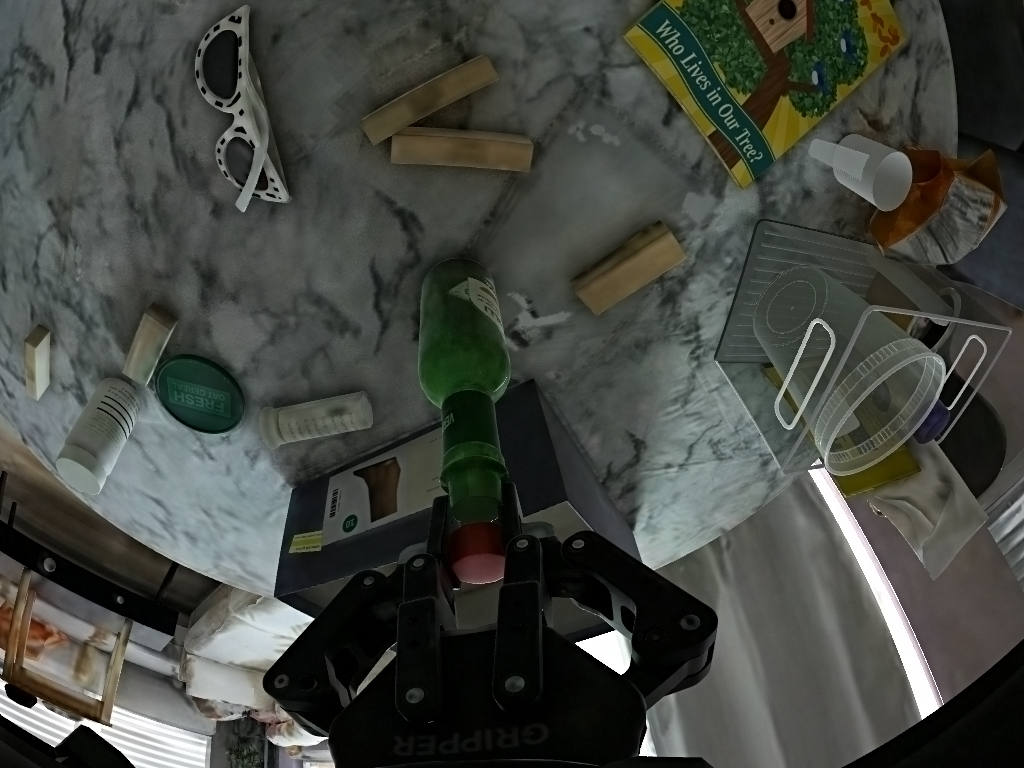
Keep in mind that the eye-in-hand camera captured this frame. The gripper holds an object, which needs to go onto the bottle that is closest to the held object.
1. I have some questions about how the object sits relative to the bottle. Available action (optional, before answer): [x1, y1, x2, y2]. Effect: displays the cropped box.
[400, 460, 540, 600]
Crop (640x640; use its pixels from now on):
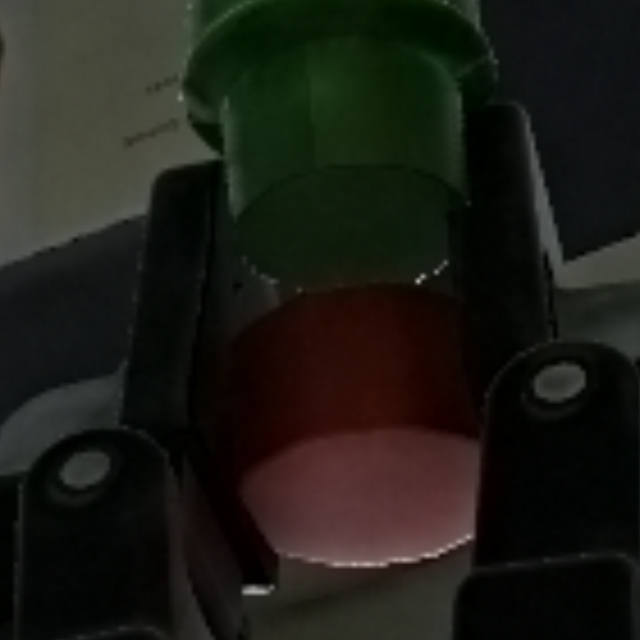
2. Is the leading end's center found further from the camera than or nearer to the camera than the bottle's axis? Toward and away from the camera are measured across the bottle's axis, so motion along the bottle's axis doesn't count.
further
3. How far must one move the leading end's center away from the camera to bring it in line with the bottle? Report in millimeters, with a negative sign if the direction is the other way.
-10
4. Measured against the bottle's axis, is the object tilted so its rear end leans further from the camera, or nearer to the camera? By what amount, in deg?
nearer, 5.0°
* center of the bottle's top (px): (353, 233)
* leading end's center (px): (363, 360)
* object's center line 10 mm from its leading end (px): (372, 456)
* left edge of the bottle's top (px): (231, 243)
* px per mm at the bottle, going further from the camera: 6.4
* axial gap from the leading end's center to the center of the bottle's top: 7 mm
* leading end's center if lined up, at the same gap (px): (359, 298)
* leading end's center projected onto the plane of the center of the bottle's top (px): (357, 296)
